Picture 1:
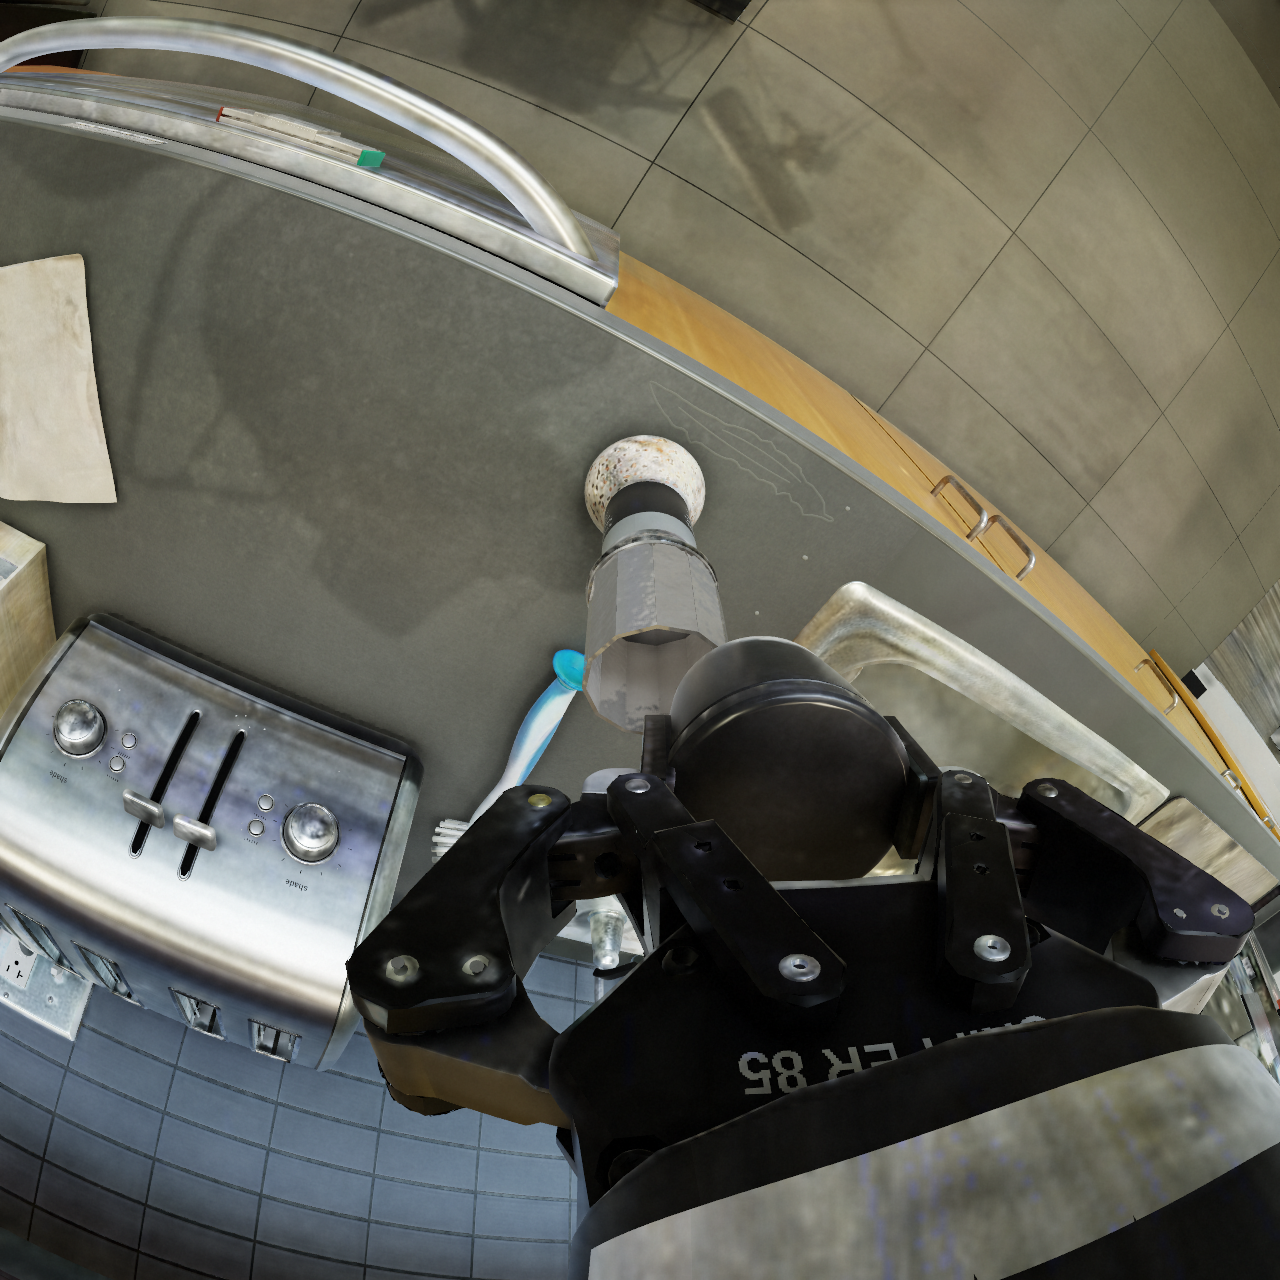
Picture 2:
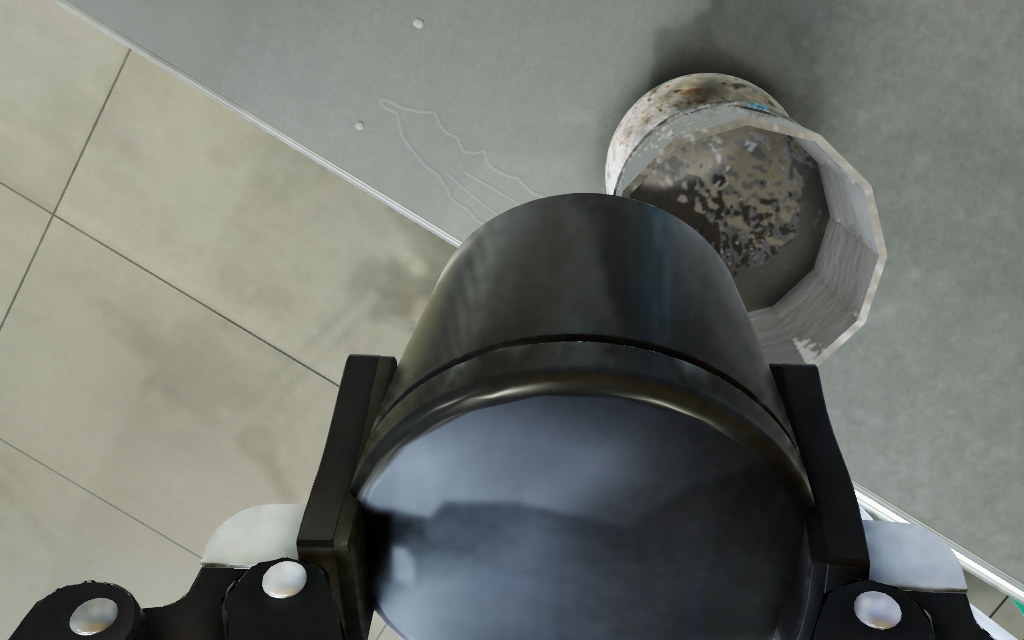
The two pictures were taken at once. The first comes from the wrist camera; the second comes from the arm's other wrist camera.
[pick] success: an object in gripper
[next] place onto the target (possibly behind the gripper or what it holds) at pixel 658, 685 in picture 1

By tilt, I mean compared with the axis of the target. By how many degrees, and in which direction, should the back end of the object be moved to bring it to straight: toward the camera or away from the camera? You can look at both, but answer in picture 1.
21°, away from the camera
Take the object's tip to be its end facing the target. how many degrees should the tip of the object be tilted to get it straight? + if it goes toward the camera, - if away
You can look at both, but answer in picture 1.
+21°
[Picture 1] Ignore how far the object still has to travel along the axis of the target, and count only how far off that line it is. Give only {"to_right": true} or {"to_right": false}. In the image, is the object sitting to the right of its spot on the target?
{"to_right": true}
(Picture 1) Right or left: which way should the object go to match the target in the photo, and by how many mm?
Left, 28 mm
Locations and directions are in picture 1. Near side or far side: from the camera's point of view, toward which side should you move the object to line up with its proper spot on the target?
Far side
